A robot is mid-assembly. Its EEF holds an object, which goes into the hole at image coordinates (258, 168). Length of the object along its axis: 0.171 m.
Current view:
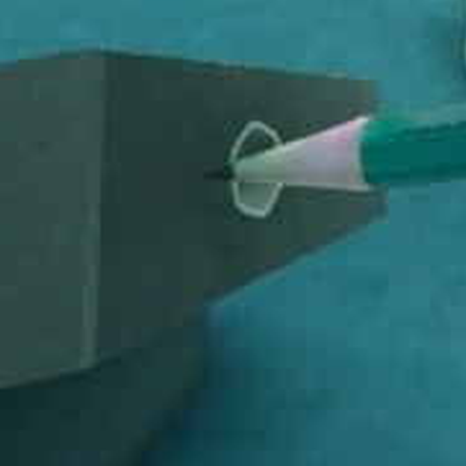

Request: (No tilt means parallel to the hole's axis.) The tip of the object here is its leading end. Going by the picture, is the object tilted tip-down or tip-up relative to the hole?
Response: tip-up
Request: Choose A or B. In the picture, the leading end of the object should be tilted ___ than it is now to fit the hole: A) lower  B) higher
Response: A
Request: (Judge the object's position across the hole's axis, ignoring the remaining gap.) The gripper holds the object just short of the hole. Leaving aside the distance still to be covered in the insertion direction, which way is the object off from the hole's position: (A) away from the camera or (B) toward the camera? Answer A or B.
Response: B
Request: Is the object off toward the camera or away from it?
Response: toward
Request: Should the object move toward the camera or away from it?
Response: away
